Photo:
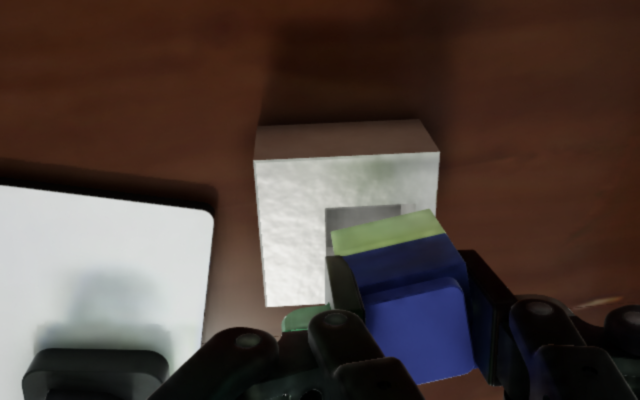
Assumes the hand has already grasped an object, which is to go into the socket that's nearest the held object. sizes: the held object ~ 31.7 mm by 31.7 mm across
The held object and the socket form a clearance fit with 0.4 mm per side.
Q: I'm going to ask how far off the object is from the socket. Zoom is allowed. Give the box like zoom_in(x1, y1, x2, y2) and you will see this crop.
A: zoom_in(190, 70, 520, 400)
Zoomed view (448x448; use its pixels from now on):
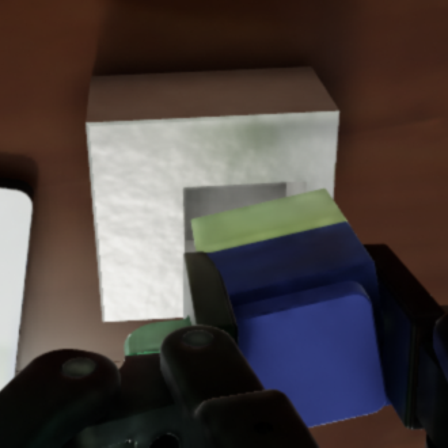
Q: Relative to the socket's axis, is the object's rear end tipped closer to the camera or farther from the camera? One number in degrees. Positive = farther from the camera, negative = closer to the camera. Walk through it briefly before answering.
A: Leading end at (270, 263)
30 mm back along its center line: (295, 329)
If it were straight, that would be at (295, 345)
The difference has a component of 15.0 px closer to the camera
At about 3.91 px/mm, that's 15.0 / 3.91 = 3.8 mm
Its rear end leans asin(3.8 / 30) = 7° that way, so its leading end points farther from the camera
Answer: -7
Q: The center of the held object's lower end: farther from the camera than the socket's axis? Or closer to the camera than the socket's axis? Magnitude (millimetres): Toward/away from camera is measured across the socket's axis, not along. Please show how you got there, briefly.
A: Leading end at (270, 263), socket at (244, 237)
Gap along the axis ≈ 27.2 mm
Pushed straight in, it lands at (253, 207)
Its miss has a component of 26.3 px closer to the camera
Scale that way ≈ 3.19 px/mm
Offset = 26.3 / 3.19 = 8.2 mm
Answer: closer, 8.2 mm
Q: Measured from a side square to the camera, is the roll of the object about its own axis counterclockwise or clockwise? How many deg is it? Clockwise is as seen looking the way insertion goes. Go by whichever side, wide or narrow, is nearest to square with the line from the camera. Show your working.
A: Across its leading end, its midline runs from (205, 279) to (336, 248)
Square to the camera, that would run from (207, 286) to (334, 240)
So it's rolled about 8° clockwise
Answer: clockwise, 8°
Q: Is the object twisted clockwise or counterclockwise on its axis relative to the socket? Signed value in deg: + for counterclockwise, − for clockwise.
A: +11
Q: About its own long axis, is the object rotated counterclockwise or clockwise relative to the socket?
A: counterclockwise
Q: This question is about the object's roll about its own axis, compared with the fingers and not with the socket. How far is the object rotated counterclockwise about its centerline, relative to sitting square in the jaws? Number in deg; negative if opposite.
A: +12
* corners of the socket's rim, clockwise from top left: (182, 187), (306, 181), (301, 283), (185, 290)
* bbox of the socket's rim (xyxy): [182, 181, 306, 290]
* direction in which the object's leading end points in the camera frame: [-0.05, -0.33, 0.94]
